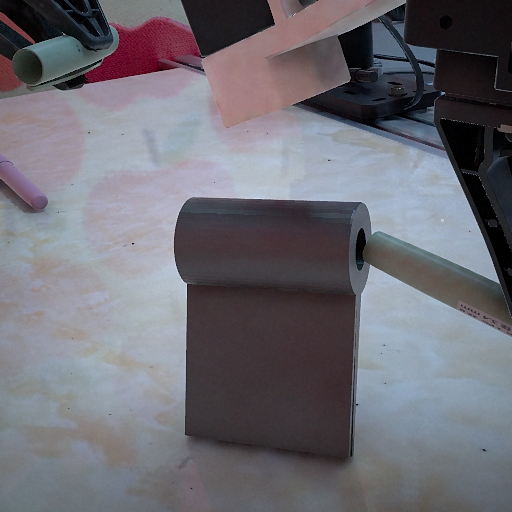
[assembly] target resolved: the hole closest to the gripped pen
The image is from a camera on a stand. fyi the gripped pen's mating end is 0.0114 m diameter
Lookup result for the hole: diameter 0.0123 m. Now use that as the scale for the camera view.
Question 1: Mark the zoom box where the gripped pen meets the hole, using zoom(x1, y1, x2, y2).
zoom(292, 160, 512, 380)
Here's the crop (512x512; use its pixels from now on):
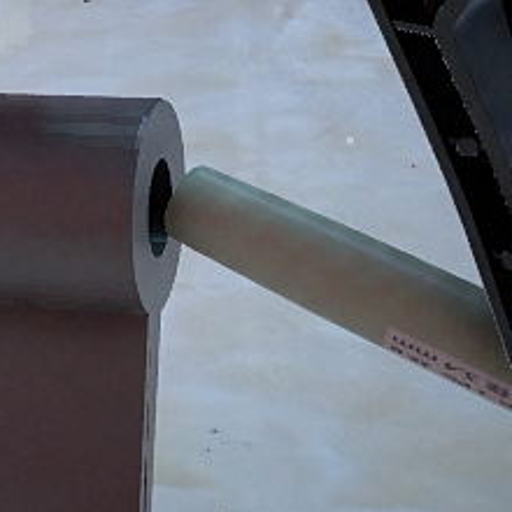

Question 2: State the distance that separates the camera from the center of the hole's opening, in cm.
25.1 cm

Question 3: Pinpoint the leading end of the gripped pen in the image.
(179, 197)

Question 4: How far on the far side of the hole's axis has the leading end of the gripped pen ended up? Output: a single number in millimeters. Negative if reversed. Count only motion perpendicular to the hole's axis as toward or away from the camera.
-1.5

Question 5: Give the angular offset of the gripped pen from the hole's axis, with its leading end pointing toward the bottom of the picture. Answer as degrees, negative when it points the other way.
-22

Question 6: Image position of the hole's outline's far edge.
(171, 208)

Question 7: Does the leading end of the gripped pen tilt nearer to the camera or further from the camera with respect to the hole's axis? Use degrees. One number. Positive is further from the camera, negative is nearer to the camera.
4

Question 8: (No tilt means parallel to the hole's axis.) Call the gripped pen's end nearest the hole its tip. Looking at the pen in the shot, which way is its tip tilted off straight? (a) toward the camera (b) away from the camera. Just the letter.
b

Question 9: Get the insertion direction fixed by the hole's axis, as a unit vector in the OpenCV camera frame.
[-0.93, -0.05, 0.36]

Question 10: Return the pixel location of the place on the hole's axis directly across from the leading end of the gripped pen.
(181, 208)

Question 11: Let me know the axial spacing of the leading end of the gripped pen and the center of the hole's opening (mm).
2.7 mm

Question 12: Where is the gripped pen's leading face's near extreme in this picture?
(167, 195)

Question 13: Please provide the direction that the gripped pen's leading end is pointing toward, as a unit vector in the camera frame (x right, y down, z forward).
[-0.82, -0.42, 0.38]

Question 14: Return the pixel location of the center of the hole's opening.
(160, 207)
